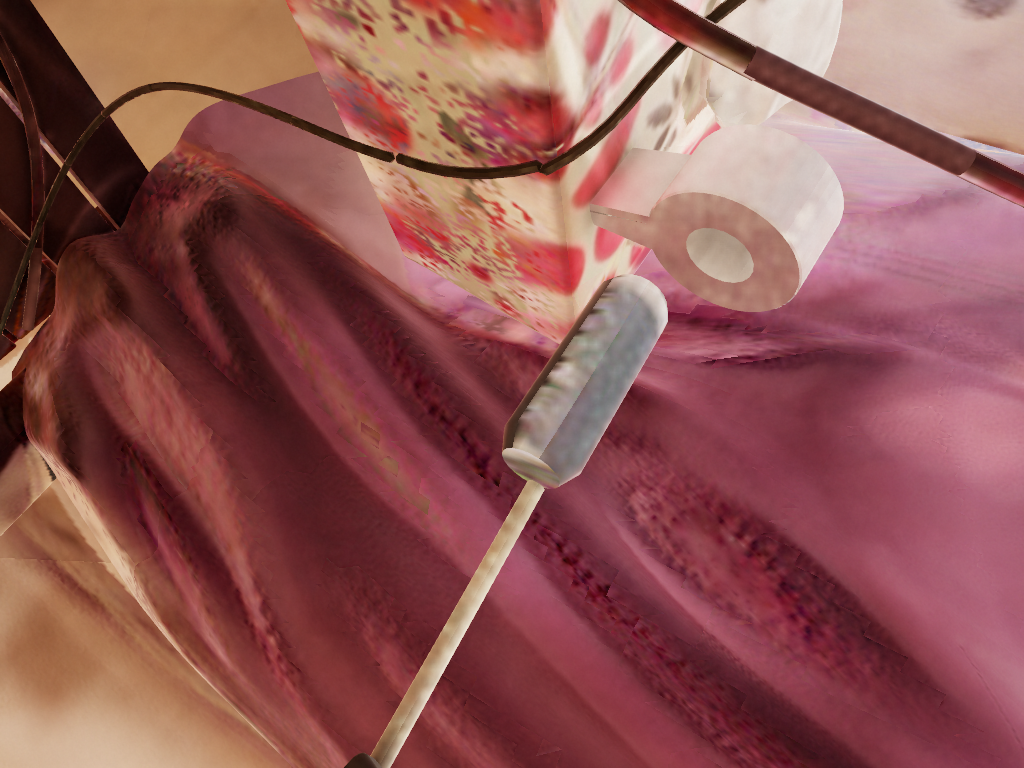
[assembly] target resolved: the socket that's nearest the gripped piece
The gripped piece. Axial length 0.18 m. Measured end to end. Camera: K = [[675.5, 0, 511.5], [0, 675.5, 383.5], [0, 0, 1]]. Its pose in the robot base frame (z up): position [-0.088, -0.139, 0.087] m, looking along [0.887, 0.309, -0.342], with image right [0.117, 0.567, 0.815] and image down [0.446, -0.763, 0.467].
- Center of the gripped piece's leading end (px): (638, 295)
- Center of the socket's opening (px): (719, 256)
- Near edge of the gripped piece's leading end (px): (650, 276)
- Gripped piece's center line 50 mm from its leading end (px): (558, 430)
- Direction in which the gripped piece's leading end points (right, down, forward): [0.49, -0.74, 0.46]
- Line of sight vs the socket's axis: 54°
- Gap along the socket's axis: 33.6 mm
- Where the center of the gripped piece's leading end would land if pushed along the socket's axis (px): (695, 215)
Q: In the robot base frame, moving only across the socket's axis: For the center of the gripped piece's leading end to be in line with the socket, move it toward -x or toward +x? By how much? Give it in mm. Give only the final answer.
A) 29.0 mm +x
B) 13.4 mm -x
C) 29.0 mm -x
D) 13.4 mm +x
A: D
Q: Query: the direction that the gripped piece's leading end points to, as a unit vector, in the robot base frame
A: [0.14, 0.98, -0.10]
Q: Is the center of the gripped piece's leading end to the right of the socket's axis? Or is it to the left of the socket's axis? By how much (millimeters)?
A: Left, 13.0 mm
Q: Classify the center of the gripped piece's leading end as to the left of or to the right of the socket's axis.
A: Left
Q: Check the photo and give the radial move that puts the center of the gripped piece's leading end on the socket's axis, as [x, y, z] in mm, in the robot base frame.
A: [13.4, 0.0, 10.0]
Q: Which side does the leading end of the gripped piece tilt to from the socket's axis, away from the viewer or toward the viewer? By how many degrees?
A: Away, 9°
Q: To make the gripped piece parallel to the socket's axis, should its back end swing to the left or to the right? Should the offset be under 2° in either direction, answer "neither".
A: Left
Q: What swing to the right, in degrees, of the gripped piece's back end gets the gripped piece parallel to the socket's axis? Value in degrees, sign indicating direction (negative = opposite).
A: -4
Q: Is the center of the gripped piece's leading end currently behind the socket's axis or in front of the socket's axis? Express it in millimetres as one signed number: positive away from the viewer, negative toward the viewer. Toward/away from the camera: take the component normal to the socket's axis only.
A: -10.5
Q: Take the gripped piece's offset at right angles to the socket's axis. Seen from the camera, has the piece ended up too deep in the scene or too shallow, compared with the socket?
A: Too shallow
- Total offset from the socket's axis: 16.7 mm
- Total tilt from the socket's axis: 10°
